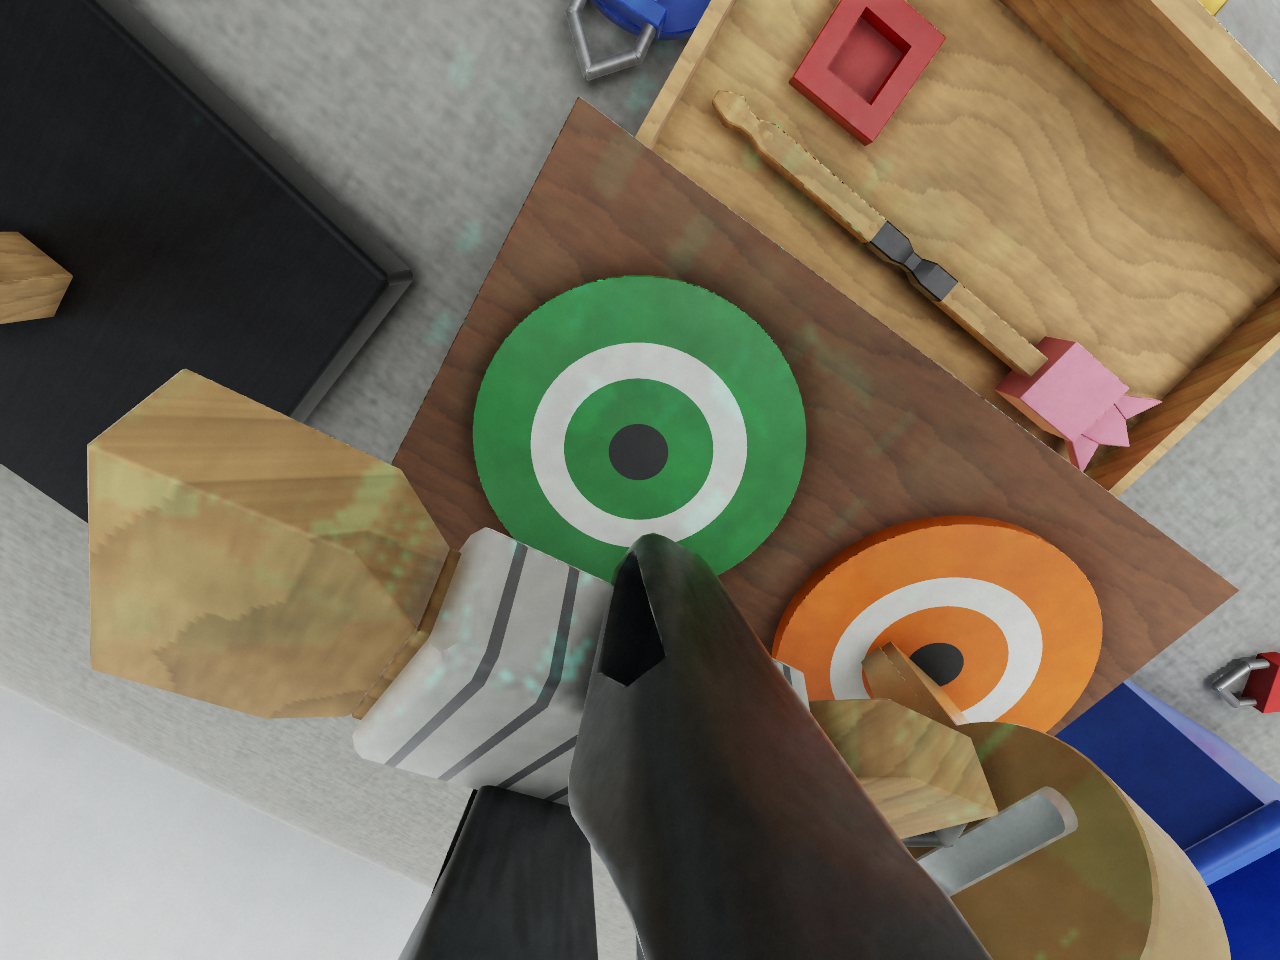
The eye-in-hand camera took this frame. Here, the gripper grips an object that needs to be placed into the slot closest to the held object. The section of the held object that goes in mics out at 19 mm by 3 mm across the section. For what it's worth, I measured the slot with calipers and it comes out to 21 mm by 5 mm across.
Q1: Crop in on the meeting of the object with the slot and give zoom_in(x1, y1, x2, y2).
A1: zoom_in(830, 660, 1130, 960)
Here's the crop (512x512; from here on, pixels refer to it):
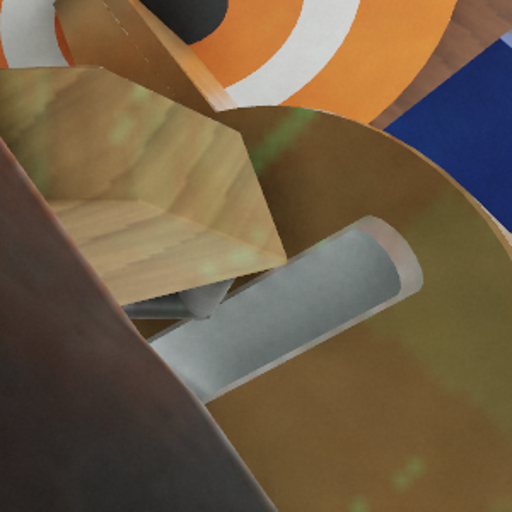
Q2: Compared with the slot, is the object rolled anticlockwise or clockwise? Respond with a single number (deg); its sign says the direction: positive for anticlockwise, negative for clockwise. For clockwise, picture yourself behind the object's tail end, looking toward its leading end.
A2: -17
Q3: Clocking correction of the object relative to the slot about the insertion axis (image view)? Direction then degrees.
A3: CCW 17 deg
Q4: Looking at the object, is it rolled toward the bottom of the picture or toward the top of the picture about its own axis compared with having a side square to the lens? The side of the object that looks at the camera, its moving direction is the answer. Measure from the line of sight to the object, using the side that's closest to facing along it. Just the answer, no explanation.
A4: Up
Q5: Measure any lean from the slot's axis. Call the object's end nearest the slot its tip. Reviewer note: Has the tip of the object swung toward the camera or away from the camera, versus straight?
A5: The tip has swung 5° away from the camera.
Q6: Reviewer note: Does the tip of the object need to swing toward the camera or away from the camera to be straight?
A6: The tip needs to swing 5° toward the camera.
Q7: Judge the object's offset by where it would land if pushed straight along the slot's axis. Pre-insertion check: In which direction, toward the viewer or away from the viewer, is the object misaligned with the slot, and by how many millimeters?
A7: Away from the viewer, 2.6 mm
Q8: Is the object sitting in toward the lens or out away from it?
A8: out
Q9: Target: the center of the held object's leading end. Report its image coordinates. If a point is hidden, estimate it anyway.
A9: (206, 300)
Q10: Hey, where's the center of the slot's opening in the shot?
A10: (262, 322)
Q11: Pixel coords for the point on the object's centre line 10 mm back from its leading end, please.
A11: (122, 269)
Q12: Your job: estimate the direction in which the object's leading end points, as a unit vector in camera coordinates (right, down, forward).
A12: [0.82, 0.45, 0.35]
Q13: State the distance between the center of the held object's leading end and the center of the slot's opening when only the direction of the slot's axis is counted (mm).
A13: 2.3
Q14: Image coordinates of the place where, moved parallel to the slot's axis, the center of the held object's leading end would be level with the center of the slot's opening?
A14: (223, 314)
